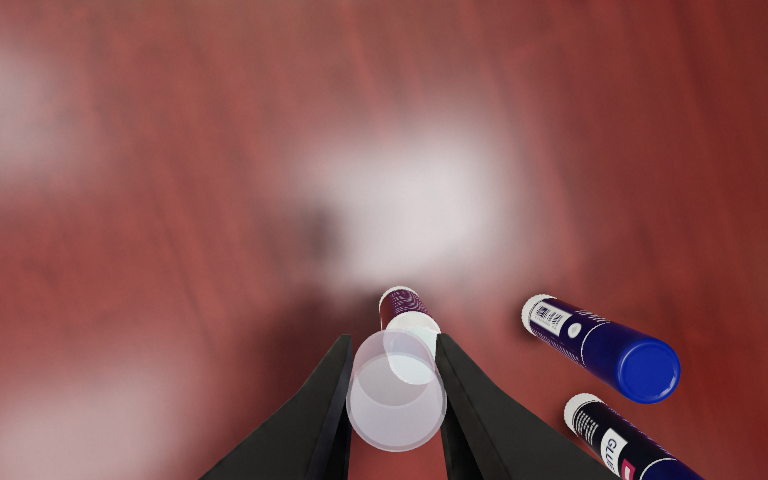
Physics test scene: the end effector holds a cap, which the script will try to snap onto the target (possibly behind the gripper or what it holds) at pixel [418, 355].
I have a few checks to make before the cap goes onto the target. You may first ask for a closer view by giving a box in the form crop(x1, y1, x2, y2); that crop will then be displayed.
crop(340, 240, 550, 450)
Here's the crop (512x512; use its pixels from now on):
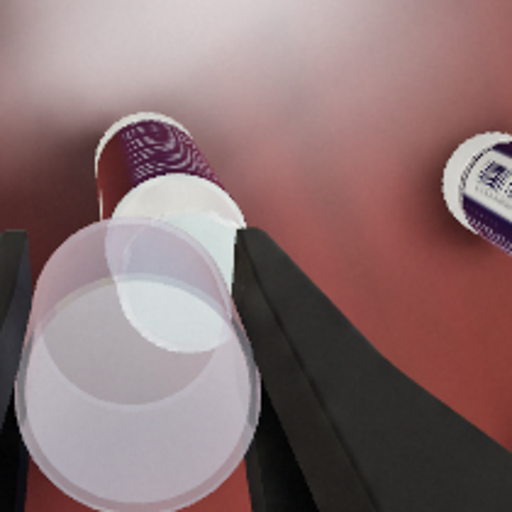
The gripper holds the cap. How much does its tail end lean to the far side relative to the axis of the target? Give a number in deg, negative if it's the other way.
-1
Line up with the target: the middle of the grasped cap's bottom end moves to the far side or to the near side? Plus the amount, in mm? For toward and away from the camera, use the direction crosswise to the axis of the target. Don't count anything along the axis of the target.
far side, 7.1 mm
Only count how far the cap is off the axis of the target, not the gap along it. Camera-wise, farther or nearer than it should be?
Nearer
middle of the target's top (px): (190, 281)
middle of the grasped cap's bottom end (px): (131, 314)
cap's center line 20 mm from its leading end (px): (136, 378)
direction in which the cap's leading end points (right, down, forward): [0.00, -0.03, 1.00]
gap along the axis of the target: 26.0 mm
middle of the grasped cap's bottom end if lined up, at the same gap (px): (215, 347)
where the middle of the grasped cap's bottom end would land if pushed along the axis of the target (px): (121, 253)
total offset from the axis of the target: 11.5 mm
